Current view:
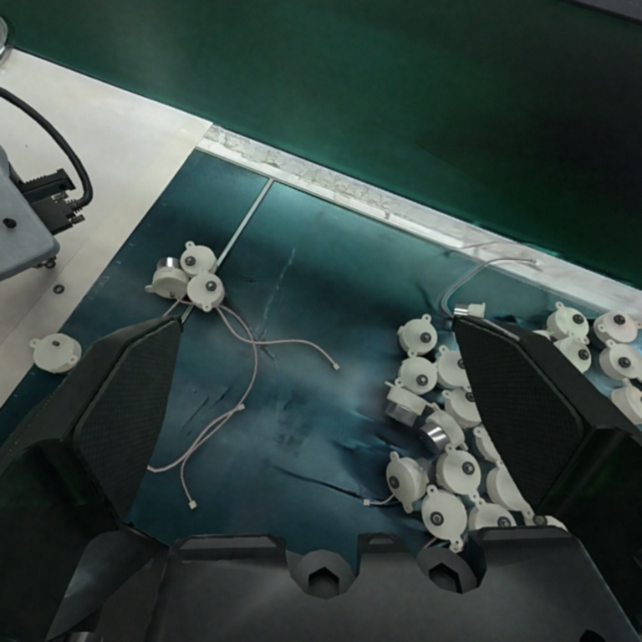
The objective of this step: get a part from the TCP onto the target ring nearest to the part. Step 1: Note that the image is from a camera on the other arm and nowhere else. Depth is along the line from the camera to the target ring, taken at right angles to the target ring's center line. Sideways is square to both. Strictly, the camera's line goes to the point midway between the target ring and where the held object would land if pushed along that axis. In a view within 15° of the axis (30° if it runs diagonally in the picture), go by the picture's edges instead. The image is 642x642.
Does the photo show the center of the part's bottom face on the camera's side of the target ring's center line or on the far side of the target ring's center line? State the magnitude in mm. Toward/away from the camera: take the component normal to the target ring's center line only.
2 mm to the far side
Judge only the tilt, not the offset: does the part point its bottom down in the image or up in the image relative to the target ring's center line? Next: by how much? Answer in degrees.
Unclear from this view: probably between 1 degree down and 30 degrees down. I'd look again from closer, or from another side.
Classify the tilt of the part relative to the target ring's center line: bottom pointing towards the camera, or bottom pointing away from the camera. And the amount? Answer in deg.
Hard to tell from this view: probably between 17 degrees towards and 12 degrees away. I'd look again from closer, or from another side.
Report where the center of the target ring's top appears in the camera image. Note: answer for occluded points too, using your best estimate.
(49, 263)
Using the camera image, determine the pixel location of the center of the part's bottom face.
(44, 261)
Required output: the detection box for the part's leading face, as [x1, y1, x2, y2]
[38, 257, 50, 266]
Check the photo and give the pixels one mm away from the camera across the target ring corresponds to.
0.9
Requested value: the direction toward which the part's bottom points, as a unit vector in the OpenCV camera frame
[-0.22, 0.35, 0.91]
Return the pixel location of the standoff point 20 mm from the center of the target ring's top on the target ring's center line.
(34, 252)
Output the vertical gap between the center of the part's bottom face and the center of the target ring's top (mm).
4
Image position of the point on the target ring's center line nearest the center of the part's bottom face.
(46, 261)
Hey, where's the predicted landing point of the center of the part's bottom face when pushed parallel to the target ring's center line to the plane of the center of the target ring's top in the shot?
(46, 263)
